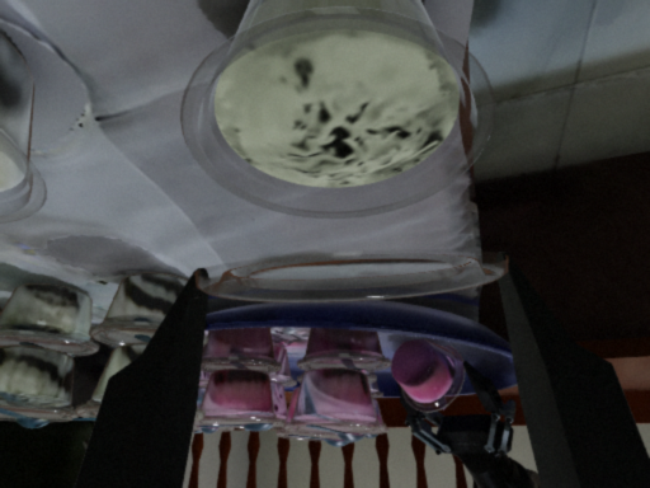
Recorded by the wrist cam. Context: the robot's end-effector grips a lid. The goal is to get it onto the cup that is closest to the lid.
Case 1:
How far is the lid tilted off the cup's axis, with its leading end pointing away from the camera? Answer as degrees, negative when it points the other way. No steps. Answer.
-27
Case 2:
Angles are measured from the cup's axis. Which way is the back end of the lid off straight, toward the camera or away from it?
Away from the camera, by 27°.
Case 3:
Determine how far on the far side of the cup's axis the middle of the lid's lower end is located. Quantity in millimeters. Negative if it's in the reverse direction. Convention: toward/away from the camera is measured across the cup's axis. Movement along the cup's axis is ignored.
16.2
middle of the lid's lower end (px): [348, 260]
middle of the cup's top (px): [336, 148]
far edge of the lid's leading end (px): [345, 251]
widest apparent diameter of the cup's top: 316 px
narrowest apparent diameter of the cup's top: 206 px
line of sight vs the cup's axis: 52 deg
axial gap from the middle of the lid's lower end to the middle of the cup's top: 25.5 mm
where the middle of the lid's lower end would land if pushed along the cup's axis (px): [345, 181]
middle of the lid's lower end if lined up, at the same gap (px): [338, 234]
